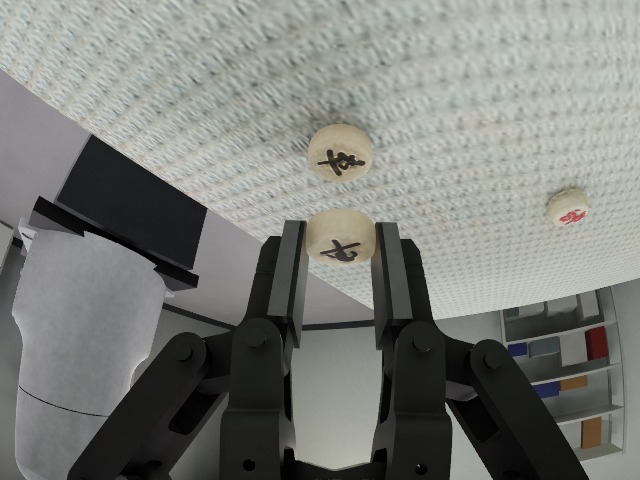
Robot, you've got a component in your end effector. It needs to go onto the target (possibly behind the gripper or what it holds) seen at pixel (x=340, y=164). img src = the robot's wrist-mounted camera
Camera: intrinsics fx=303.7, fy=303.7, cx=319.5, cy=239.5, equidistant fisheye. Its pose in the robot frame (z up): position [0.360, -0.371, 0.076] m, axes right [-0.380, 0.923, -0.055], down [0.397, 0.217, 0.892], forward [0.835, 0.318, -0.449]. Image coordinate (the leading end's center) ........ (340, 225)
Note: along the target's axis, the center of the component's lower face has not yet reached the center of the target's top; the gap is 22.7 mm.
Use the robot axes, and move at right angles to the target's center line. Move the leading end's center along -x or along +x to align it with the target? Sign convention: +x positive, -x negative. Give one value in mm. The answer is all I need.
-5
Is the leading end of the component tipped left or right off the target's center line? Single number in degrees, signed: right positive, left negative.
-0.7
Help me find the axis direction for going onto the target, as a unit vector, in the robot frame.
[0.00, 0.00, -1.00]
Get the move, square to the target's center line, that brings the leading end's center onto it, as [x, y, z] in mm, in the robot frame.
[-5.5, -3.3, 0.0]
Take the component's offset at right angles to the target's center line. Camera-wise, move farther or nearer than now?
Nearer
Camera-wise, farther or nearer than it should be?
Farther
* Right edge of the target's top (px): (371, 165)
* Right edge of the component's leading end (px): (374, 226)
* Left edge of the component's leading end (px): (306, 224)
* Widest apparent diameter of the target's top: 62 px
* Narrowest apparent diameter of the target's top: 41 px
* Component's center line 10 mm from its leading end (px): (340, 250)
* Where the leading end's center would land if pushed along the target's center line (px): (341, 175)
